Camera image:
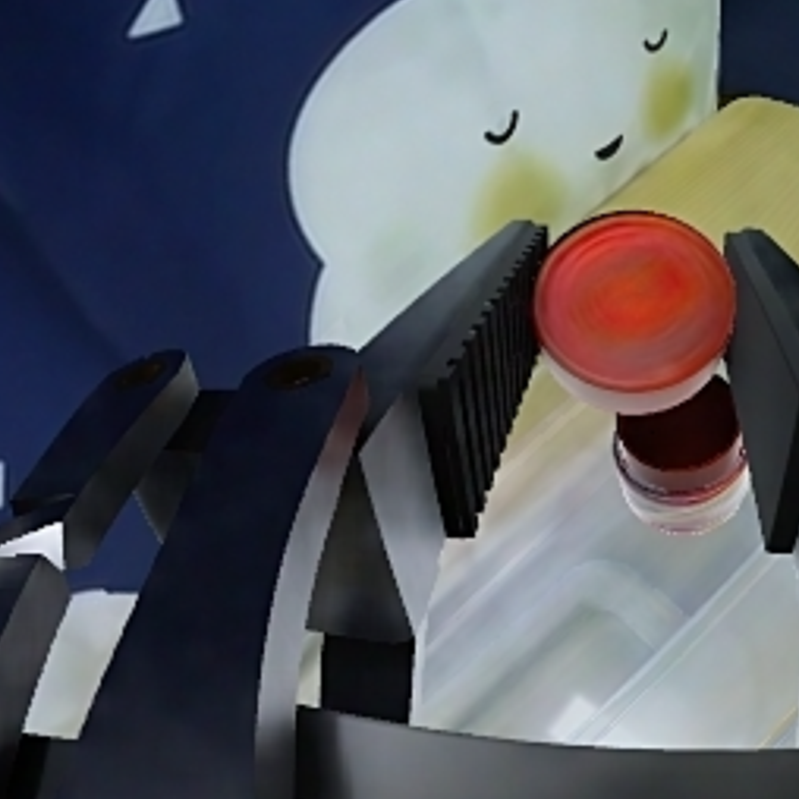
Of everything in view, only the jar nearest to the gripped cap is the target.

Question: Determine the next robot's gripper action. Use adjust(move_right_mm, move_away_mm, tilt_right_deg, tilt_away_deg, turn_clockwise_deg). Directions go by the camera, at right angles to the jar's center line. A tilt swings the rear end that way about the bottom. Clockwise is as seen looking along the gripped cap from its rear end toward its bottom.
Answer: adjust(6.3, -0.2, -5, 18, 0)
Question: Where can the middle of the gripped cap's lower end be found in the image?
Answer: (632, 323)
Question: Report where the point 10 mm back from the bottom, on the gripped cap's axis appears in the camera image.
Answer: (632, 297)
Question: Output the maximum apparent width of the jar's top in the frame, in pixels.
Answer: 128
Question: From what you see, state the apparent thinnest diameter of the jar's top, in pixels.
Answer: 107
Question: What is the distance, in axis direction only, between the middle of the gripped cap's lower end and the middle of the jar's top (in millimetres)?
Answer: 31
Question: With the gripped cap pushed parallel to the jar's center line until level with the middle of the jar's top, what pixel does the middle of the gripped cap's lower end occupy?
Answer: (650, 418)
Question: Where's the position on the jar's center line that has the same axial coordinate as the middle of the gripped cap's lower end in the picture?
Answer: (668, 319)
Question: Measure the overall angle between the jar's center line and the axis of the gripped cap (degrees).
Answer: 18.5
